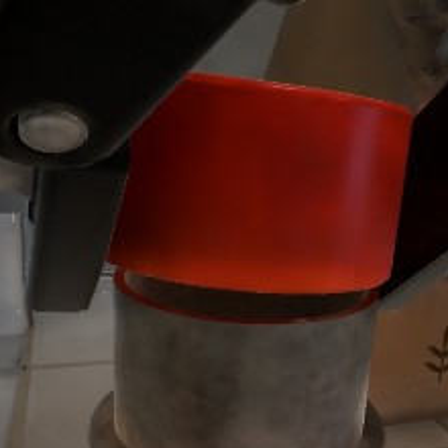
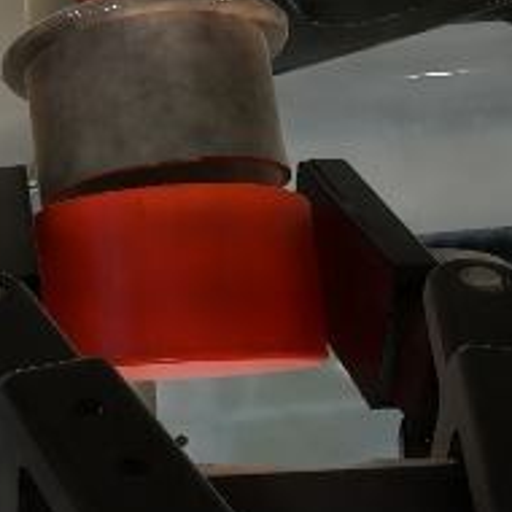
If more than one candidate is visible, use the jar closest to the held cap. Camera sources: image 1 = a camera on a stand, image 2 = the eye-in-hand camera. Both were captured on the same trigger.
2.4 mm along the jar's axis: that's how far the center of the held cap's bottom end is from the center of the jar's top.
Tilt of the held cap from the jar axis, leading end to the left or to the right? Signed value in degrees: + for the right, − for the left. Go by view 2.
4

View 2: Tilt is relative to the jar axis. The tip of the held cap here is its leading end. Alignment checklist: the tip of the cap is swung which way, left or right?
right

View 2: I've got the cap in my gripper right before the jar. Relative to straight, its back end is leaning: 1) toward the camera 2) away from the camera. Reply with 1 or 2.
2

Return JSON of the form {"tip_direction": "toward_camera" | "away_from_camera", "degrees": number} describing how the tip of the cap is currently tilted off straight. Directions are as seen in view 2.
{"tip_direction": "toward_camera", "degrees": 2}

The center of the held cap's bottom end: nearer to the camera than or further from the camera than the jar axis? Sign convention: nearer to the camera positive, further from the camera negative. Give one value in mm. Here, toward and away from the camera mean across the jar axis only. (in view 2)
-2

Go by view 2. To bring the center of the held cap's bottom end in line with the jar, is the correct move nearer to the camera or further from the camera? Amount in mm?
nearer, 2 mm
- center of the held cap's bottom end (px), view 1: (246, 257)
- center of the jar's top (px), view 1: (250, 277)
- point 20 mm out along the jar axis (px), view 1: (258, 136)
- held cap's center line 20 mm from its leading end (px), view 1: (258, 117)
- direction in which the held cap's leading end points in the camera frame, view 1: [-0.12, 0.97, 0.23]
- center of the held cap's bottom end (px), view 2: (164, 215)
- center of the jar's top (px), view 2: (165, 196)
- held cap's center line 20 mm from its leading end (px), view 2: (176, 348)
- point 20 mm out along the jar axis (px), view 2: (186, 327)
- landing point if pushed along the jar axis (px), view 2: (162, 200)
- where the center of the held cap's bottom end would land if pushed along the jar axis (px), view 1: (245, 273)
